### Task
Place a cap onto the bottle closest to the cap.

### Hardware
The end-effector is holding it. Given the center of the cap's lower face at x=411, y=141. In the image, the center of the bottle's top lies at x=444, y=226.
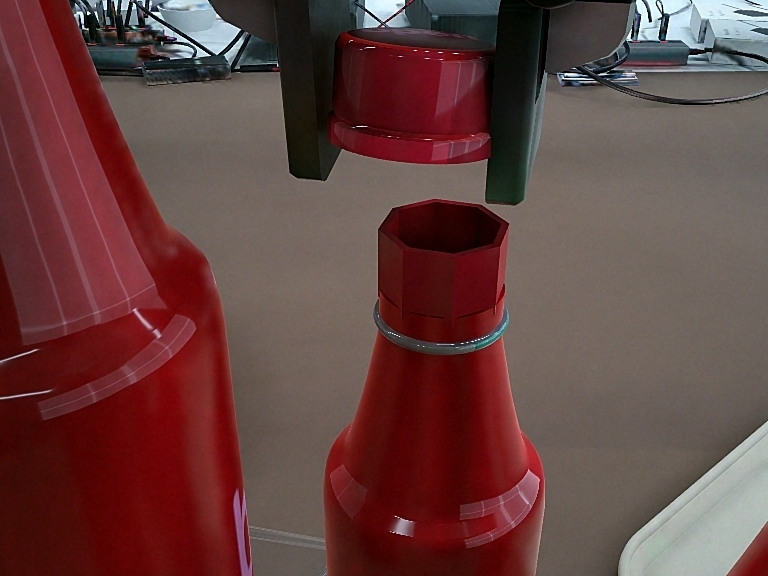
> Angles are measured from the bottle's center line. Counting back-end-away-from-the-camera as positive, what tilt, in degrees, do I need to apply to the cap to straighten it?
-8 degrees
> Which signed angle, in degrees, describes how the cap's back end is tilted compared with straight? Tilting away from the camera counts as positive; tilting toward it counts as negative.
+8°
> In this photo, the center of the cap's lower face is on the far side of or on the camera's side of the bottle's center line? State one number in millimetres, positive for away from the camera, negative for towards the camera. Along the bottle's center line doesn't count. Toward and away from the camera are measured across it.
-0.7
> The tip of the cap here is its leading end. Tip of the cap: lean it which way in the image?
Right
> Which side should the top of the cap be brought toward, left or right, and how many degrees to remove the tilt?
Left, 4°
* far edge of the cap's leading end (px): x=412, y=124
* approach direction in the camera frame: [0.00, 0.86, 0.51]
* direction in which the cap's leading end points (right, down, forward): [-0.08, 0.92, 0.39]
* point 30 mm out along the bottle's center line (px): x=451, y=62
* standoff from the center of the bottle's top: 16.4 mm
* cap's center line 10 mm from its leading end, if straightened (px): x=412, y=84
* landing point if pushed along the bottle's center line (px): x=409, y=226
